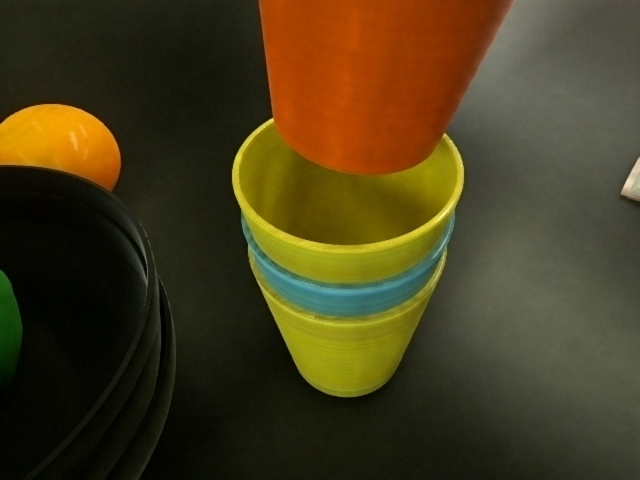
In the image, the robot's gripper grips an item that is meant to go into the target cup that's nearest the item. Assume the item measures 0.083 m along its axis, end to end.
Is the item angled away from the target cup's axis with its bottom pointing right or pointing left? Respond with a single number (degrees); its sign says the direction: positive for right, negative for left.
-8
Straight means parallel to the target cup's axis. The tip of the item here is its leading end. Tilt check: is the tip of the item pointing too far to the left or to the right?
left
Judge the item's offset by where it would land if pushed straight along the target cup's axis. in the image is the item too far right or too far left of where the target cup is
too far right
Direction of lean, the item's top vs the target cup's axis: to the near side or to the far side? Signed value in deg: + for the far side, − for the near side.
+1
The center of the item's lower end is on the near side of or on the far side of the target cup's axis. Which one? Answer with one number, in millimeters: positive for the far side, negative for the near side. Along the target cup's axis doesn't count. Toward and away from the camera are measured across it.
+6.1
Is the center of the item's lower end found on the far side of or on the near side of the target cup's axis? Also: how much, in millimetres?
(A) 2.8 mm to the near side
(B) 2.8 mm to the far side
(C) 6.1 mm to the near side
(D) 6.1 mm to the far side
D
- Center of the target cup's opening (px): (346, 164)
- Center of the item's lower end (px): (356, 123)
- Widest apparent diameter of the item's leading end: 166 px
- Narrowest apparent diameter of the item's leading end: 95 px
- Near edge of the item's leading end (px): (356, 177)
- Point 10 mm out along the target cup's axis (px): (346, 140)
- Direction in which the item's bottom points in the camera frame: [-0.10, 0.68, 0.73]
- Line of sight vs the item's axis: 56 deg
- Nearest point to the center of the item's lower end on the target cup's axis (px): (347, 135)
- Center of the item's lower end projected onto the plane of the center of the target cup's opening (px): (355, 152)
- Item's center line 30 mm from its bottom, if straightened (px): (357, 36)
